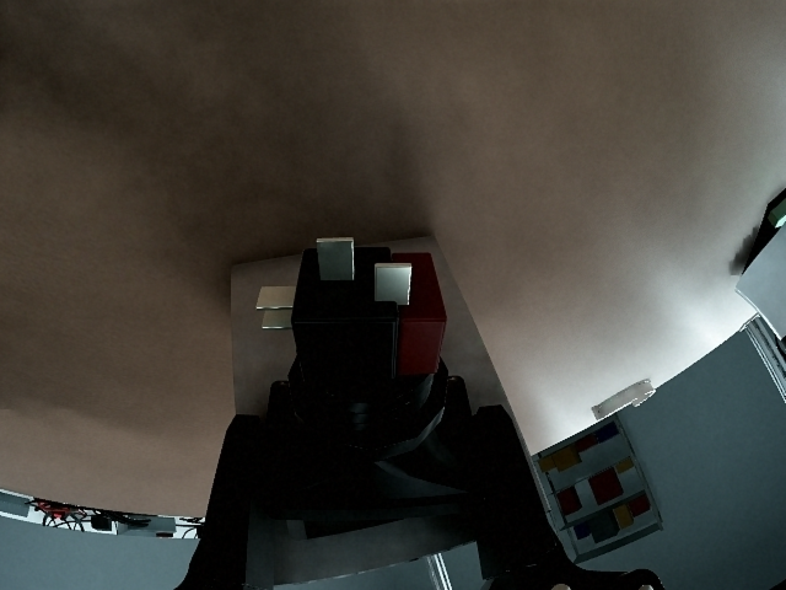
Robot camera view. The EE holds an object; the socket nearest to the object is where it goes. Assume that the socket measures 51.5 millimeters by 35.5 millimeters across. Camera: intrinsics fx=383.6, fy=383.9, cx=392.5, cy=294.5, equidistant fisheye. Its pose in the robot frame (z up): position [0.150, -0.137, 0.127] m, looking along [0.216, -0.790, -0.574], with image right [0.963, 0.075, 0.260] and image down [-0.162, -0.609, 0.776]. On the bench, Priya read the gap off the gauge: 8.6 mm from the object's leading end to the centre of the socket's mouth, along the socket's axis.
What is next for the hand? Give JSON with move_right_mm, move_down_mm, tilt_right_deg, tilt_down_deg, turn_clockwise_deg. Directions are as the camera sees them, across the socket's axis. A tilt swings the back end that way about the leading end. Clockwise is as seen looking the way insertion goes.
{"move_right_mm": 0.1, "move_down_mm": -0.4, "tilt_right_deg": 2, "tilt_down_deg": 11, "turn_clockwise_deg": -11}
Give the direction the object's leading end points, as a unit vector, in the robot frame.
[-0.01, -0.98, 0.19]
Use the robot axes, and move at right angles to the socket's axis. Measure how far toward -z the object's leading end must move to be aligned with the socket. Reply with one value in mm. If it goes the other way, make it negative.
0.4
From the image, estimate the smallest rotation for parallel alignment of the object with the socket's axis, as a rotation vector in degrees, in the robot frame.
[11, 0, 1]
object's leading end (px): [370, 457]
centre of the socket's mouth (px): [370, 462]
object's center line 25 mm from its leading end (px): [369, 406]
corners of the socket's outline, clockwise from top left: [270, 420], [438, 387], [476, 497], [290, 541]
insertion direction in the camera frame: [-0.07, 0.61, 0.79]
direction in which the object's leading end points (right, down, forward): [-0.04, 0.75, 0.67]
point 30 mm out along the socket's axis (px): [373, 431]
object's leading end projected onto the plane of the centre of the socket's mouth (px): [369, 464]
